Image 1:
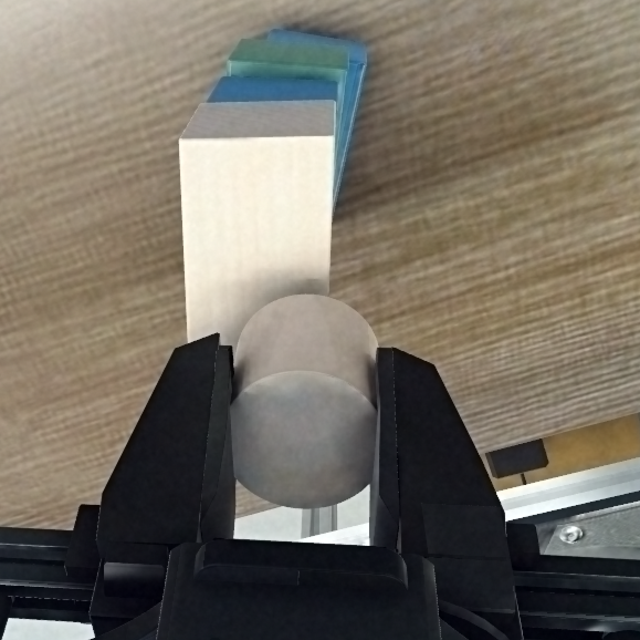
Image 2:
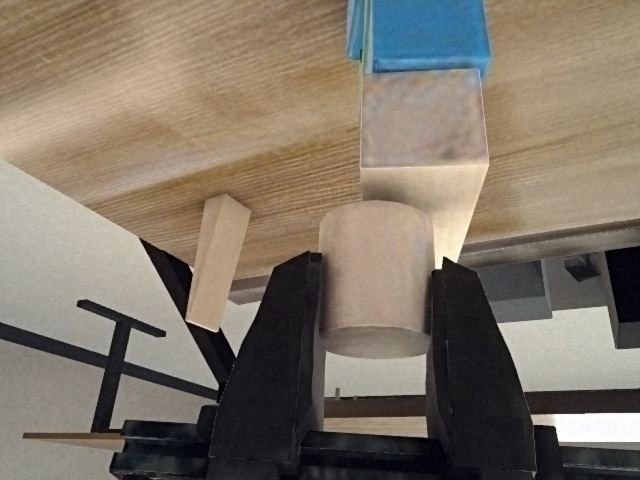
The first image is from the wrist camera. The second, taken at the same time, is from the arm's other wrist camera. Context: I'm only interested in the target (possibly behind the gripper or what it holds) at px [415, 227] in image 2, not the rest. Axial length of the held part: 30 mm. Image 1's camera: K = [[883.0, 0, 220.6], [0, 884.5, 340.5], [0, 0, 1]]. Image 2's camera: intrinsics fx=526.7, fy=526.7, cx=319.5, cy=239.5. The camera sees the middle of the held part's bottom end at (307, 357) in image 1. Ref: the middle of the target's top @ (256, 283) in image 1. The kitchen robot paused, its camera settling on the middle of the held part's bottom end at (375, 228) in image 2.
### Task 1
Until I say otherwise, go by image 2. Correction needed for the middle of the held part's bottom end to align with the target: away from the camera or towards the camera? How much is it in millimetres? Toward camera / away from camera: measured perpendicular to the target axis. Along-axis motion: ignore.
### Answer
13 mm away

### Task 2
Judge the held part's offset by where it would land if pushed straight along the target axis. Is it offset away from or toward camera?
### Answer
Toward

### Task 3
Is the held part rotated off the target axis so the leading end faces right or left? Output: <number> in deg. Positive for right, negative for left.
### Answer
-0.3
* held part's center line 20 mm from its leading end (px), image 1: (304, 411)
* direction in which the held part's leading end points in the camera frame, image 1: [0.12, -0.47, 0.87]
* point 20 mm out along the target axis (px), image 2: (417, 295)
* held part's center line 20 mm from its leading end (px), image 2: (375, 303)
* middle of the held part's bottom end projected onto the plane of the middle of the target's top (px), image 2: (376, 204)
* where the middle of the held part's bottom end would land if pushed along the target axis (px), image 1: (308, 341)
